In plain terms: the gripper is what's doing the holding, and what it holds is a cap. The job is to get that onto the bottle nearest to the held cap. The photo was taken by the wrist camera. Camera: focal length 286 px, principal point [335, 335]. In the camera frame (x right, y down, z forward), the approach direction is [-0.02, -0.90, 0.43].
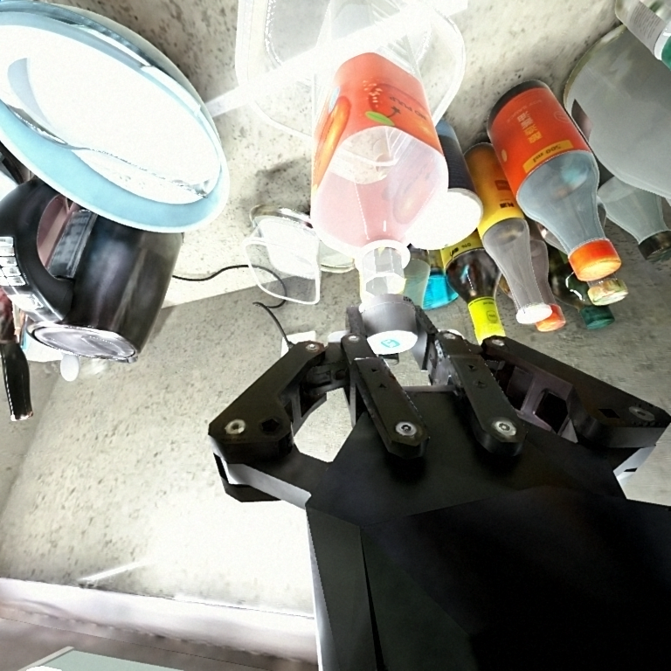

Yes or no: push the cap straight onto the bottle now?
Yes. It's lined up and straight, so slide it straight on.
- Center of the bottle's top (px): [383, 286]
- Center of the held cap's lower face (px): [385, 308]
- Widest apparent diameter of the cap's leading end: 56 px
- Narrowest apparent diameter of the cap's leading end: 28 px
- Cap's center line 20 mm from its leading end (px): [389, 340]
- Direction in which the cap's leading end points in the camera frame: [-0.04, -0.90, 0.43]
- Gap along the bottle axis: 15 mm
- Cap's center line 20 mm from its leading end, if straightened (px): [389, 340]
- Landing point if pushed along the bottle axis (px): [383, 286]
